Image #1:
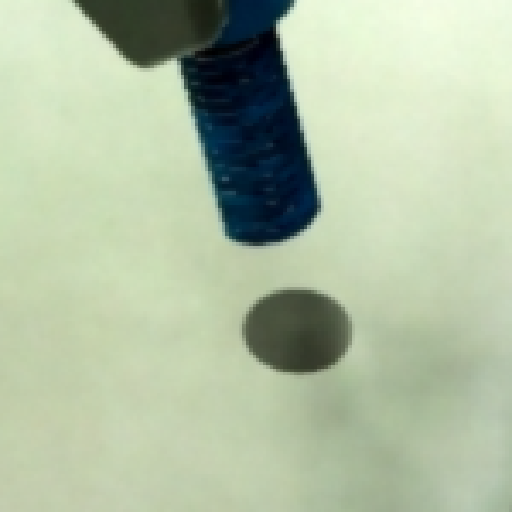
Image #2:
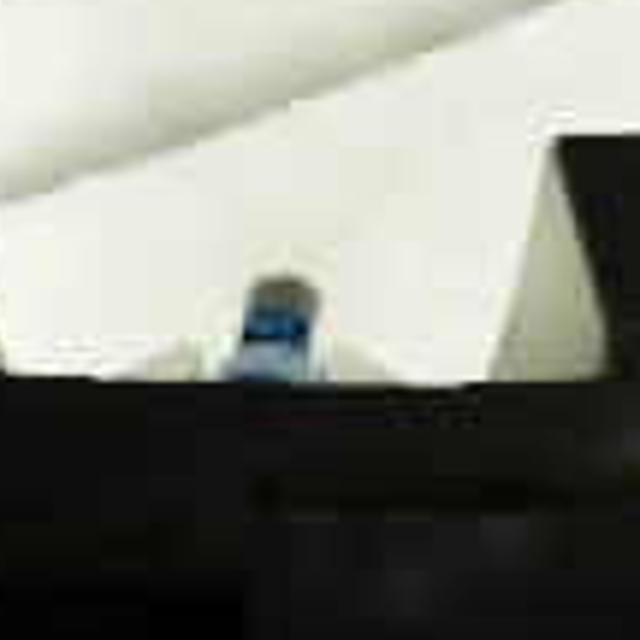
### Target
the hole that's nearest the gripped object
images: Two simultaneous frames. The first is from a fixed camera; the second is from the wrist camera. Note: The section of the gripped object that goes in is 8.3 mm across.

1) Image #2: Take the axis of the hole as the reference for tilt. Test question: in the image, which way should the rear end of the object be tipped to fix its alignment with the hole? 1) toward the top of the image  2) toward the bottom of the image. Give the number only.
1

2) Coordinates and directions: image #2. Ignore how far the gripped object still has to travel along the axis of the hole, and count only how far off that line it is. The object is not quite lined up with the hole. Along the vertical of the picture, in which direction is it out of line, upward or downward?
Downward
